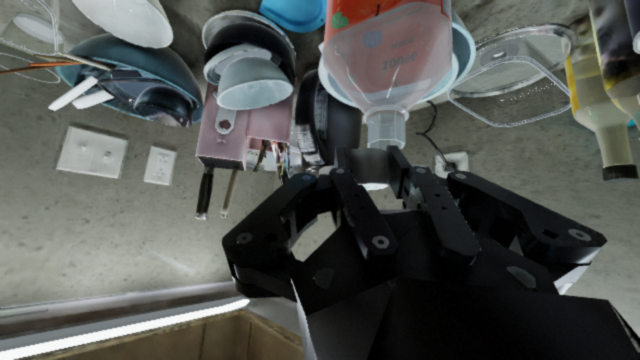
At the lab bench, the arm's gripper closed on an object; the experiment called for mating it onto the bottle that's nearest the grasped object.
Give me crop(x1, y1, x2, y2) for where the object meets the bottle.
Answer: crop(300, 100, 430, 230)
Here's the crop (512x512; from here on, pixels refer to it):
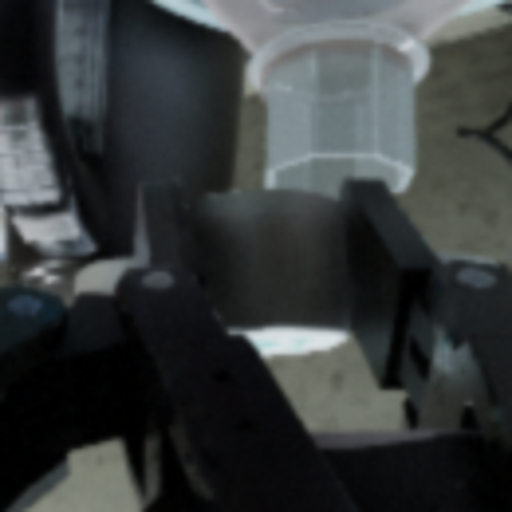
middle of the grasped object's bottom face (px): [253, 216]
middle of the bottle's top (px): [336, 180]
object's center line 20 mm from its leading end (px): [257, 324]
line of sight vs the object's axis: 73 degrees
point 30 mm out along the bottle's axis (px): [334, 343]
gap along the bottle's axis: 7 mm
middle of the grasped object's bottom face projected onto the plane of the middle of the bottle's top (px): [254, 180]
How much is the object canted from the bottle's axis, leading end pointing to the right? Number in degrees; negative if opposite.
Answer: -4
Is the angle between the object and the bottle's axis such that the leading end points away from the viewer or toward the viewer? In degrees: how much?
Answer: toward, 1 degree
